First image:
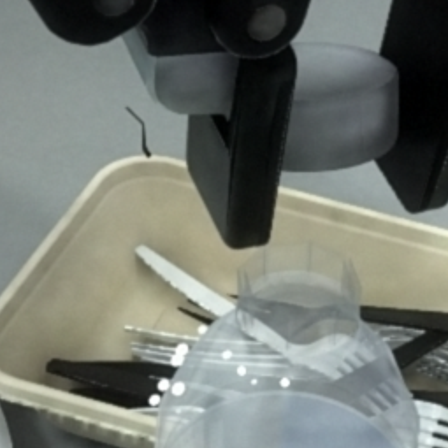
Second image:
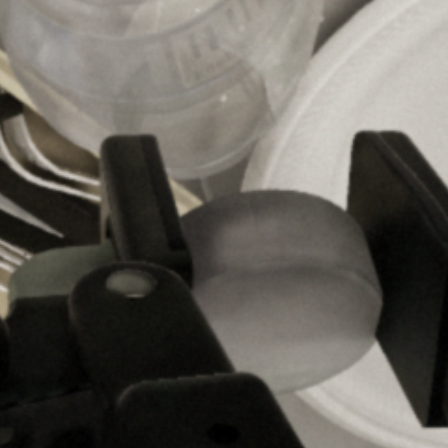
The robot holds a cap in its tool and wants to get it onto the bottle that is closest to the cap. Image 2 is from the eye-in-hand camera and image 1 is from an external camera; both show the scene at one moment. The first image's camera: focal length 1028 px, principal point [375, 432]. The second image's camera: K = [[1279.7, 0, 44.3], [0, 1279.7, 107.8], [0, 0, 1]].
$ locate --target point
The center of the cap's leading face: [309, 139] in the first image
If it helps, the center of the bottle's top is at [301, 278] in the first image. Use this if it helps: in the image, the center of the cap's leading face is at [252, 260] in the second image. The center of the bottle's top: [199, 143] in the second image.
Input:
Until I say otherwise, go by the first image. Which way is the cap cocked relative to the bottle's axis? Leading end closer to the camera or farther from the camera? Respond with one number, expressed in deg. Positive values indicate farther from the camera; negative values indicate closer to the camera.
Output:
-12
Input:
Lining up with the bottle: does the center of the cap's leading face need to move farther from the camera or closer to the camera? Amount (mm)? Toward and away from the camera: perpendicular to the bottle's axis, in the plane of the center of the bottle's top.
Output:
3 mm farther
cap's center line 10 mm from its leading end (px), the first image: [307, 79]
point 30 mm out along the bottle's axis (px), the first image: [311, 145]
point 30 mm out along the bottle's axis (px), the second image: [236, 261]
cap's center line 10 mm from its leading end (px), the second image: [266, 322]
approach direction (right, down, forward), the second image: [-0.06, -0.51, 0.86]
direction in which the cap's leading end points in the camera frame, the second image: [-0.06, -0.70, 0.71]
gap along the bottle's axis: 33 mm
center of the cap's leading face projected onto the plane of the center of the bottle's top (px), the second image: [209, 130]
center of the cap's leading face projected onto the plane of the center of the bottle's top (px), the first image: [299, 287]
